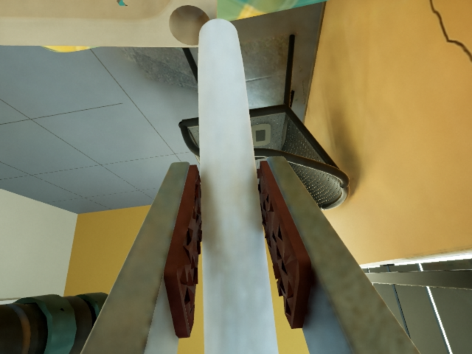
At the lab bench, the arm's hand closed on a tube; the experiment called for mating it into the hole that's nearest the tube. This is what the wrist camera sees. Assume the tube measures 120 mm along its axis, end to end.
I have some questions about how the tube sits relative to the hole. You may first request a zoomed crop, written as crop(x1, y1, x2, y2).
crop(70, 0, 310, 240)
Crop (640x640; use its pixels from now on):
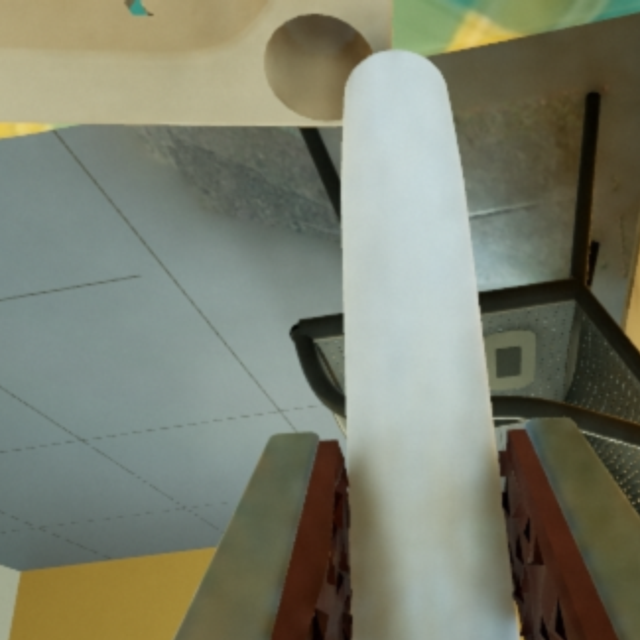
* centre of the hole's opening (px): (321, 70)
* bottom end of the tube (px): (396, 96)
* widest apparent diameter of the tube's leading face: 104 px
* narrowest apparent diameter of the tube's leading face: 92 px
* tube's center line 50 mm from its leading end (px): (418, 400)
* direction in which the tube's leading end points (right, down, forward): [-0.08, -0.93, 0.35]
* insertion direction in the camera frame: [-0.08, -0.92, 0.39]
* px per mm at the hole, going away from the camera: 6.6
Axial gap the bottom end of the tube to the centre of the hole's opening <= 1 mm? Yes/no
no
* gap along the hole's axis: 4 mm
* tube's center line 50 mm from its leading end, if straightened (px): (418, 391)
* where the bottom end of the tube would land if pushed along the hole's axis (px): (394, 79)
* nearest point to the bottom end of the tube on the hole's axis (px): (321, 88)
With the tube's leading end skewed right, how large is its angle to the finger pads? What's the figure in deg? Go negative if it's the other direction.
0
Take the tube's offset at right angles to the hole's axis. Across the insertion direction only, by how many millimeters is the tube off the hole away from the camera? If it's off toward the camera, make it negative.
+1 mm
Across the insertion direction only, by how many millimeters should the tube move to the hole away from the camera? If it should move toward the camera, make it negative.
-1 mm
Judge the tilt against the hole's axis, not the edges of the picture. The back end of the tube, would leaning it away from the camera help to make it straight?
No
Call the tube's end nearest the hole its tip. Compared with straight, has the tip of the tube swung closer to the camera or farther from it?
closer
